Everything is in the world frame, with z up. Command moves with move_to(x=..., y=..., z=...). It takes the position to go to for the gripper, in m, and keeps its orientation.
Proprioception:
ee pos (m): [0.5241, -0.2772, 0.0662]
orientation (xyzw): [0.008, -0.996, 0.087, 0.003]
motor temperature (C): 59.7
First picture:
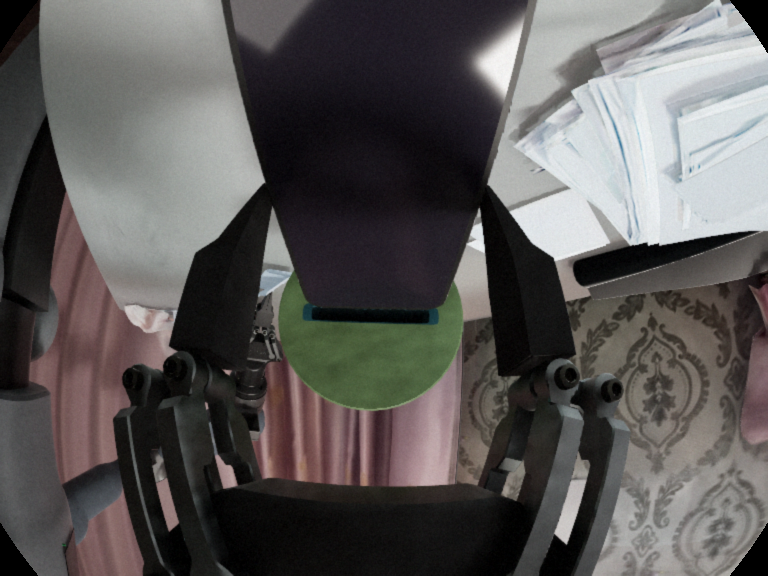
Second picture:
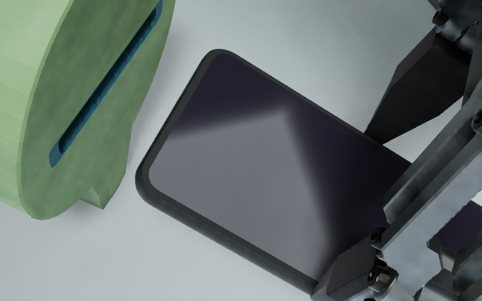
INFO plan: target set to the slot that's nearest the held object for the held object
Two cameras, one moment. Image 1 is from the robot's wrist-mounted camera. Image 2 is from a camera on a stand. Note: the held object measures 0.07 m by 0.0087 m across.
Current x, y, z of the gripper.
[0.5241, -0.2772, 0.0662]

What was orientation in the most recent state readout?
[0.008, -0.996, 0.087, 0.003]
